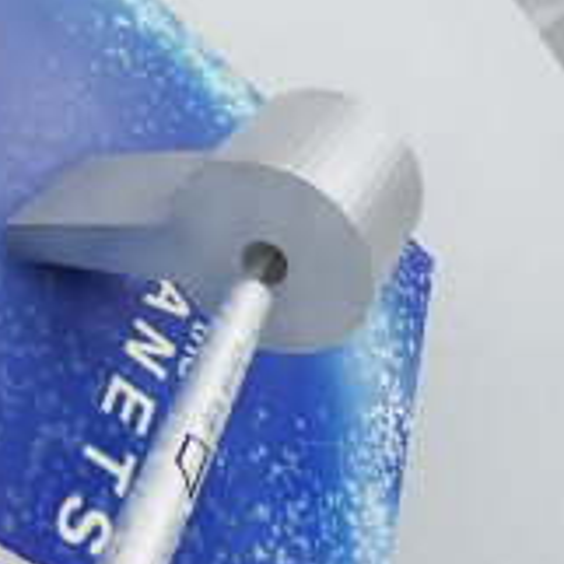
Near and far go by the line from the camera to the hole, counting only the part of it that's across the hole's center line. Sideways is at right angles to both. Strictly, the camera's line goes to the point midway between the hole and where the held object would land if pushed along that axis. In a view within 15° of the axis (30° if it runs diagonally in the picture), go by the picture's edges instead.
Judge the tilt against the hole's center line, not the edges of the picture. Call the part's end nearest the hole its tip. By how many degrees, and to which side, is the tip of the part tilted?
7° to the left

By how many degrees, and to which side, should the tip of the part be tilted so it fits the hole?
7° to the right

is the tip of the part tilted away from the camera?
yes

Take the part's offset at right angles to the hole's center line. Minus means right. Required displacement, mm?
2 mm

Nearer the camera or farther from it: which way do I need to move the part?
Farther from it.

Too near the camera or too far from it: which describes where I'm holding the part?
Too near the camera.

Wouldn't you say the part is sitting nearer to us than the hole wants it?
Yes
